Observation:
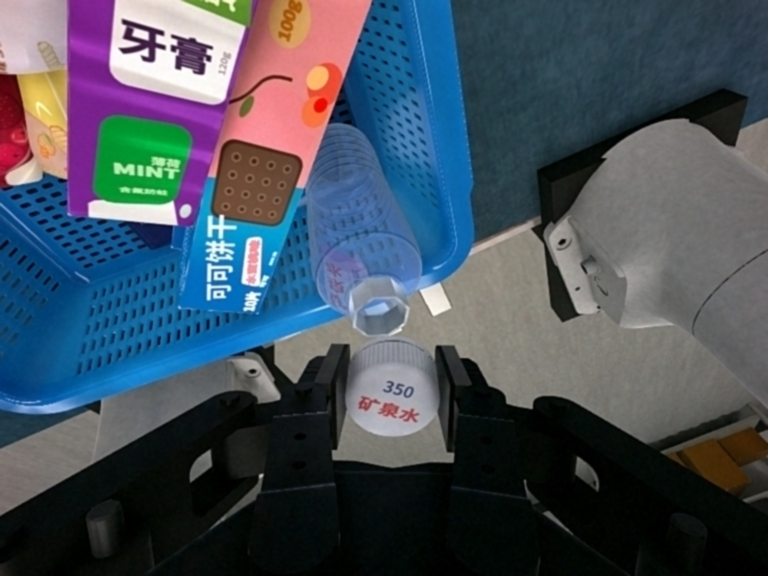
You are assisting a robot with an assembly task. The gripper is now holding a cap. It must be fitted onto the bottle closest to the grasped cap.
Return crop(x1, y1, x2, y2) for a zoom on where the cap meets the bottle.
crop(280, 240, 500, 460)
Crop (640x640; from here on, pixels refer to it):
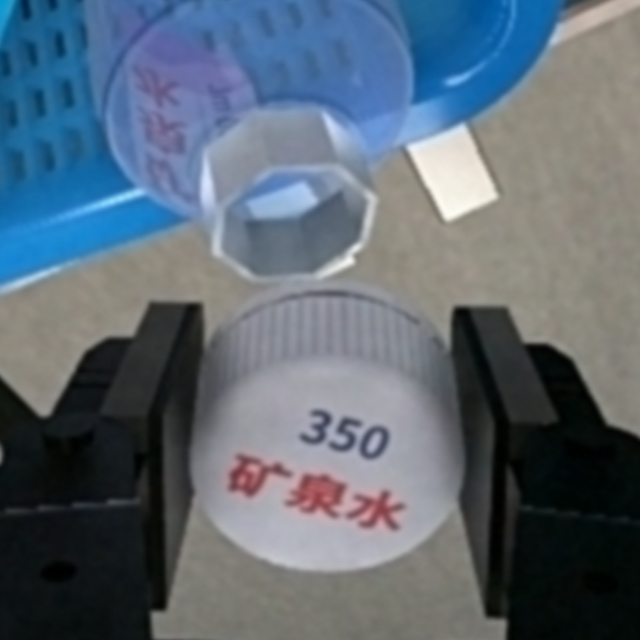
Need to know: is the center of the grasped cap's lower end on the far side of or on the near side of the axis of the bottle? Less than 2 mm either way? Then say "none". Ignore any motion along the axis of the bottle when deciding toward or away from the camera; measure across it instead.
Near side
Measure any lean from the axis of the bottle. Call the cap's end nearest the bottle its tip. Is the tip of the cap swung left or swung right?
It's swung right.
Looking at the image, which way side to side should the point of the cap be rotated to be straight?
Left
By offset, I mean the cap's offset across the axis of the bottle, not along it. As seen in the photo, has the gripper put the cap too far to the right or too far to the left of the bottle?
It has put it too far to the left.
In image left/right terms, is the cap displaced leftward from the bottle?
Yes
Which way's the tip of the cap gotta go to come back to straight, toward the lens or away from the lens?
Toward
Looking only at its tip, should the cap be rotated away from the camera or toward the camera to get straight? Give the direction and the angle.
Toward the camera, 17°
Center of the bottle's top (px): (295, 225)
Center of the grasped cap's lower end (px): (326, 383)
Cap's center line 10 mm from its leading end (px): (326, 436)
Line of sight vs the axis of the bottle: 47°
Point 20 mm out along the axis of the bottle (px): (322, 322)
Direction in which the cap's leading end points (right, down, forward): [0.01, -0.45, 0.89]
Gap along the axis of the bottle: 37 mm
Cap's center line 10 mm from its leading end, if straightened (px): (344, 449)
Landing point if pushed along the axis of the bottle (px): (273, 189)
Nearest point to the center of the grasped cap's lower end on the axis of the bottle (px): (349, 418)
